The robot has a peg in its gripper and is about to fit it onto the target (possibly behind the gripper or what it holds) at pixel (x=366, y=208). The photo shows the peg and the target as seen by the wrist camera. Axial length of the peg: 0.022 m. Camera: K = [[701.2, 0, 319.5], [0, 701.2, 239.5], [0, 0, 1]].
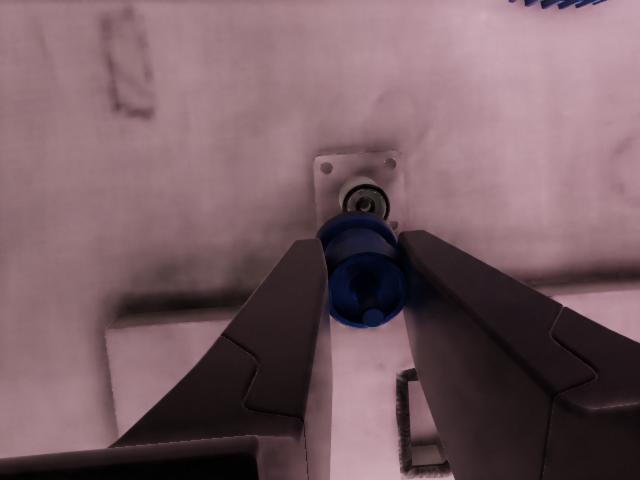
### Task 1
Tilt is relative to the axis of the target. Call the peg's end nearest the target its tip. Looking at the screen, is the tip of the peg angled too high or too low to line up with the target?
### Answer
Too high
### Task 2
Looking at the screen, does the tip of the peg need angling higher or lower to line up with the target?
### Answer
Lower
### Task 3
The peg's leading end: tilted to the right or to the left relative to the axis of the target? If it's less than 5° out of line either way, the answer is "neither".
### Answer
neither
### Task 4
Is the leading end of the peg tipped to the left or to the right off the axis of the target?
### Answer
Left
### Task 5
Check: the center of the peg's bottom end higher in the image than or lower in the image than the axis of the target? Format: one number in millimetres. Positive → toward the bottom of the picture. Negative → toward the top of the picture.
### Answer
+6
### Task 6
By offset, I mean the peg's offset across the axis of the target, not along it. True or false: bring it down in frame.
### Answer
False
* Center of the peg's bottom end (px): (354, 248)
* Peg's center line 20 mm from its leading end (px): (370, 310)
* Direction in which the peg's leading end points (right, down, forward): [-0.07, -0.43, 0.90]
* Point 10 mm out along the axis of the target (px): (371, 216)
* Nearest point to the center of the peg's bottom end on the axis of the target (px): (369, 212)
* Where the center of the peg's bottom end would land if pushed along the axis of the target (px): (352, 242)
